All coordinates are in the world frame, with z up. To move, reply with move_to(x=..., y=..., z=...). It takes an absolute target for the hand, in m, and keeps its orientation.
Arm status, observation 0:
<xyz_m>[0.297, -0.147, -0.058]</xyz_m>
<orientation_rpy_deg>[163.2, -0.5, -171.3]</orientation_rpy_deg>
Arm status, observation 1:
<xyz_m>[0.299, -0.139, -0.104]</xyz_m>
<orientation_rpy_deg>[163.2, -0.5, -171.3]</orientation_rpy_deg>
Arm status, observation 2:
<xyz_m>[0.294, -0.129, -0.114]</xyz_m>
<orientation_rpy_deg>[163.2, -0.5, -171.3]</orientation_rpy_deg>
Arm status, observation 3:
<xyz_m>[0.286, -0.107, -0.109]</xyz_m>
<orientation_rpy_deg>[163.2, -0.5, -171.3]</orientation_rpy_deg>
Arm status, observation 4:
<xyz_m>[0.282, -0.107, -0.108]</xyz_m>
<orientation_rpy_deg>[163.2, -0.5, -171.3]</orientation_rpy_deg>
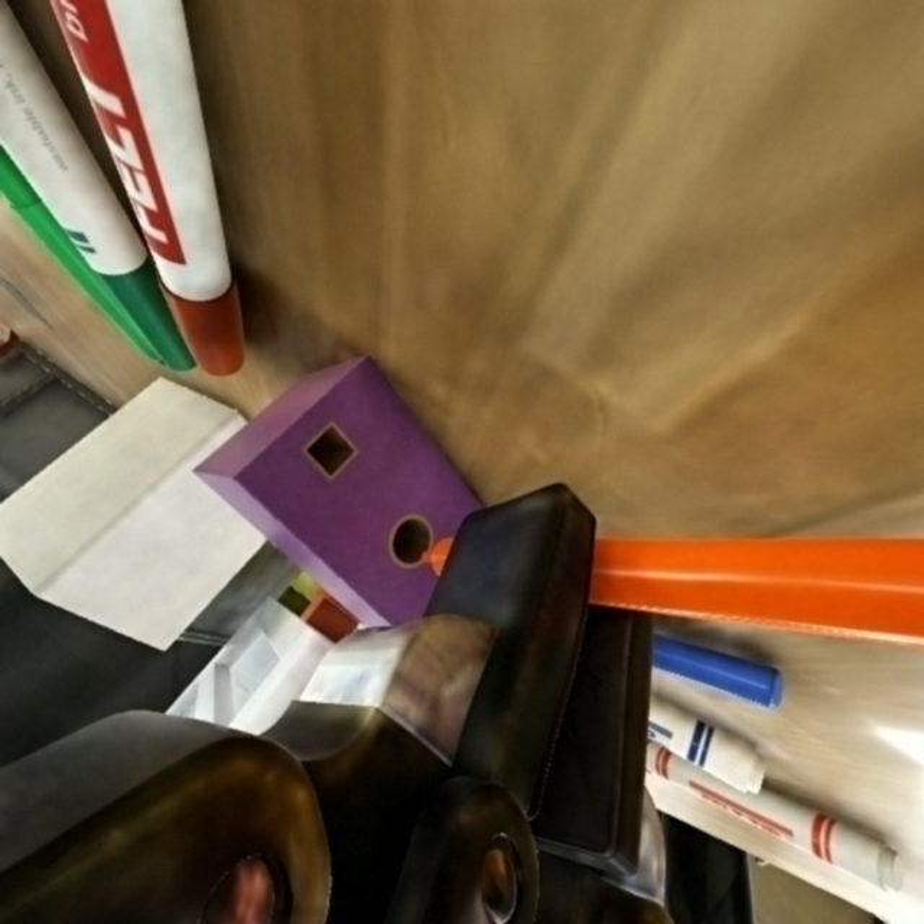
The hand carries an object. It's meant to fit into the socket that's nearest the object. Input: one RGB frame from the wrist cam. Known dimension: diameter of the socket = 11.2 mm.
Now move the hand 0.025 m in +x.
move_to(x=0.307, y=-0.107, z=-0.108)
